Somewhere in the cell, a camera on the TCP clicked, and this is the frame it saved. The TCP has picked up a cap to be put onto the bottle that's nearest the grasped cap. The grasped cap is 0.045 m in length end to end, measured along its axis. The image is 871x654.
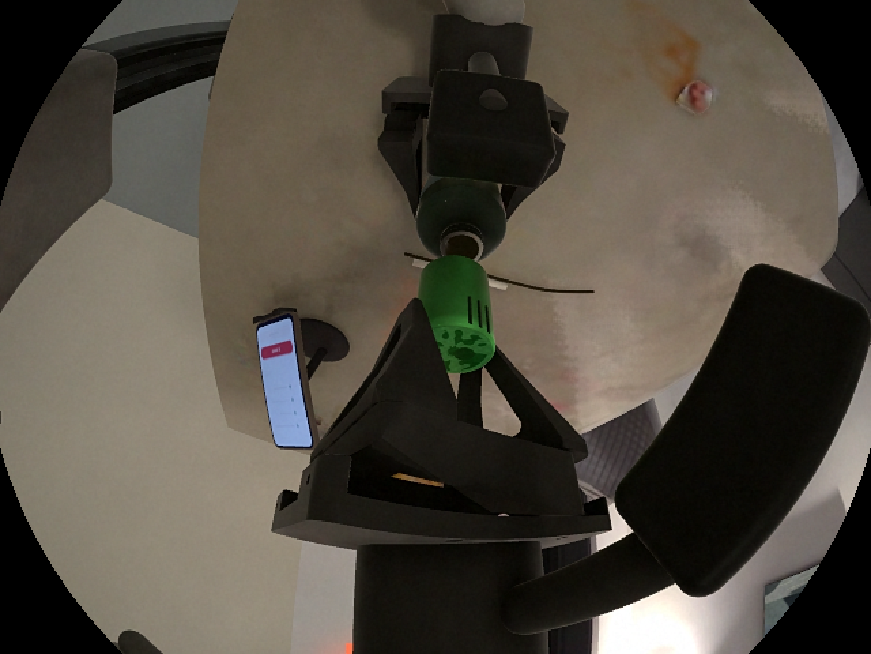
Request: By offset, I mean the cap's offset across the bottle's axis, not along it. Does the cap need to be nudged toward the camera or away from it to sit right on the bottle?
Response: Toward it

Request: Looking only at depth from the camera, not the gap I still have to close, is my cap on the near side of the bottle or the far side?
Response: It's on the far side.

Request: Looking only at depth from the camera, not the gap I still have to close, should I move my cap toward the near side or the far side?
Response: Toward the near side.

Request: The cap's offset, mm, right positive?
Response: -4.5 mm

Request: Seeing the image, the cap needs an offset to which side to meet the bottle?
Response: The right
